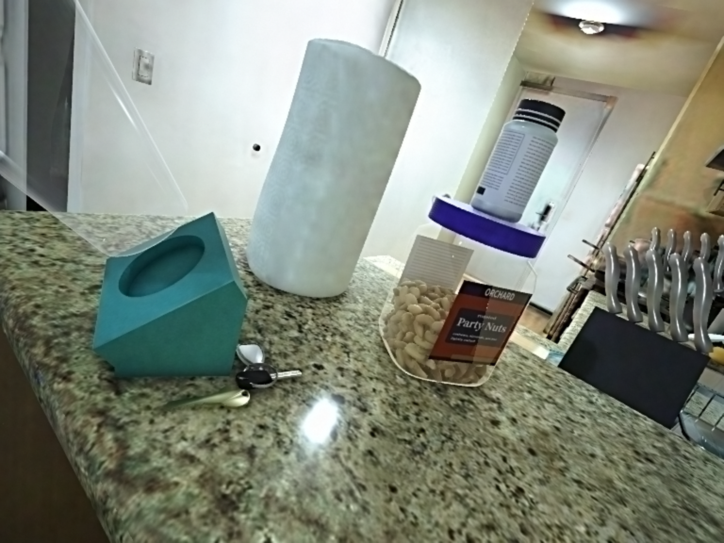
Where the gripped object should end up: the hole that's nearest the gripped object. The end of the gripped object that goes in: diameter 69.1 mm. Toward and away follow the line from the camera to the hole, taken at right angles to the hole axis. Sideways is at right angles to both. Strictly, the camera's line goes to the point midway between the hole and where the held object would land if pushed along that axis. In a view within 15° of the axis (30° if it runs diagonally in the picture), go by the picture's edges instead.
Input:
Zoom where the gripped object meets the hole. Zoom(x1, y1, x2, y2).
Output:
zoom(0, 0, 400, 400)
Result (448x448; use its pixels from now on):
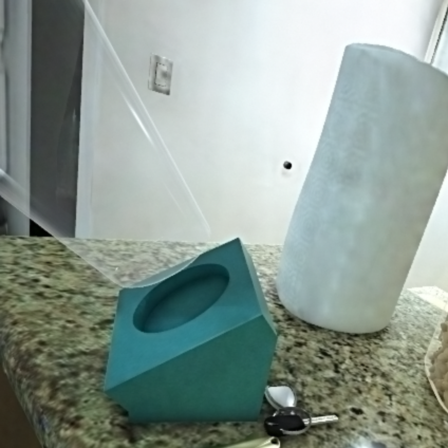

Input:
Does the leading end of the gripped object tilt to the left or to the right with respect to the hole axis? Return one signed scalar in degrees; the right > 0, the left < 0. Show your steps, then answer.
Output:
Leading end at [166, 257]
50 mm back along its center line: [111, 191]
If it were straight, that would be at [113, 190]
The difference has a component of 2.0 px to the left
At about 1.87 px/mm, that's 2.0 / 1.87 = 1.1 mm
Its rear end leans asin(1.1 / 50) = 1° that way, so its leading end points to the right
Answer: 1

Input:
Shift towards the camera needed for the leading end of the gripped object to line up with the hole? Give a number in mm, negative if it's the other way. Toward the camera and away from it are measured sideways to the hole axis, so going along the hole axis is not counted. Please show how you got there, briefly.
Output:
Leading end at [166, 257], hole at [182, 295]
Gap along the axis ≈ 27.4 mm
Pushed straight in, it lands at [190, 286]
Its miss has a component of 2.8 px further from the camera
Scale that way ≈ 0.68 px/mm
Offset = 2.8 / 0.68 = 4.1 mm
Answer: 4.1
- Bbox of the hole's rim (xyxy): [132, 263, 229, 333]
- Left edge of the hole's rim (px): [133, 325]
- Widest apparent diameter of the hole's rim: 109 px
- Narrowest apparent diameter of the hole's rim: 48 px
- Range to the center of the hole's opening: 32.6 cm
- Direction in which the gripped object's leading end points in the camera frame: [0.25, 0.70, 0.67]
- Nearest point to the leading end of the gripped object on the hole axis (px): [157, 265]
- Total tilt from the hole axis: 1 deg
